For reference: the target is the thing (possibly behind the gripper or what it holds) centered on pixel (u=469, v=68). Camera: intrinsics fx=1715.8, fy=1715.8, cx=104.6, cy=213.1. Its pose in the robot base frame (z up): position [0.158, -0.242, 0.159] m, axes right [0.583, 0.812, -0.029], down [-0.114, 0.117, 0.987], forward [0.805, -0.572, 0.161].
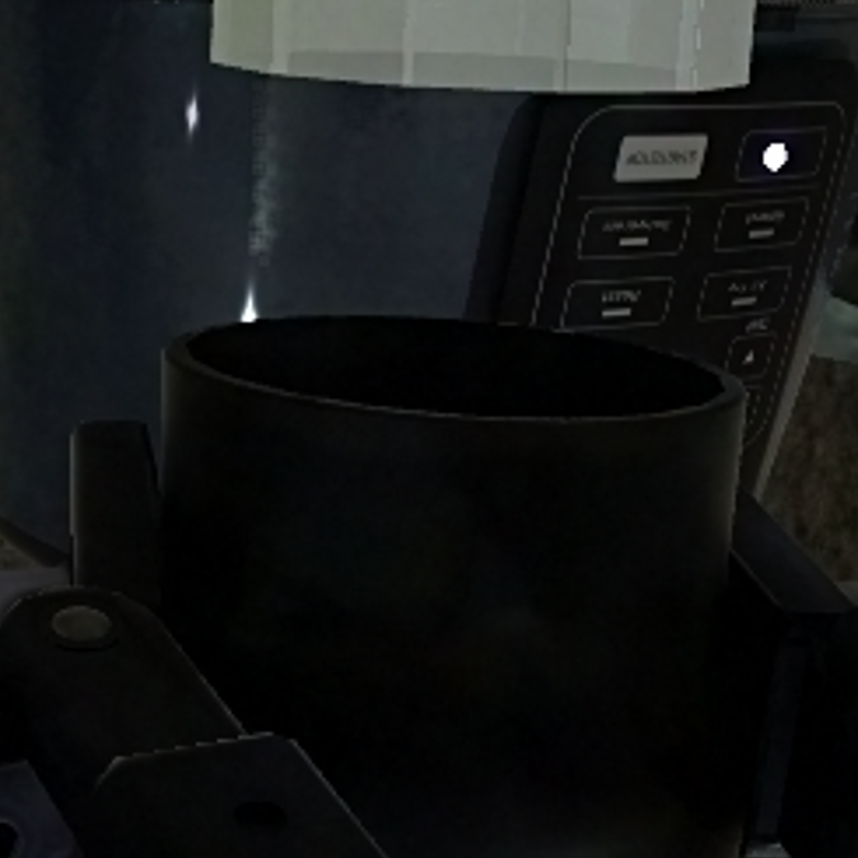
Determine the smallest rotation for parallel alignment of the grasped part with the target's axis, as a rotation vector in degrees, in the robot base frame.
[2, 3, 0]
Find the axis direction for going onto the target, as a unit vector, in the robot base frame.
[0.00, 0.00, -1.00]
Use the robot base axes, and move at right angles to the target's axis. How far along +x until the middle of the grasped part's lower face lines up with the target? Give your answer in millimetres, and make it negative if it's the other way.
0.0
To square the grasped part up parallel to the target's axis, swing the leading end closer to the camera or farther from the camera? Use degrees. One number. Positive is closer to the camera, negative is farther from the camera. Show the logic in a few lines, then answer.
Leading end at [447, 357]
30 mm back along its center line: [428, 709]
If it were straight, that would be at [425, 701]
The difference has a component of 8.5 px closer to the camera
At about 5.08 px/mm, that's 8.5 / 5.08 = 1.7 mm
Its tail end leans asin(1.7 / 30) = 3° that way, so its leading end points farther from the camera
Final answer: 3
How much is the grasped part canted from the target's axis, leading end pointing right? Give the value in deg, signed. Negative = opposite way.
0
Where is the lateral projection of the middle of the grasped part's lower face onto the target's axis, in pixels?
[450, 358]
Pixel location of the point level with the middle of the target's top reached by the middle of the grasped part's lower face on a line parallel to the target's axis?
[465, 67]
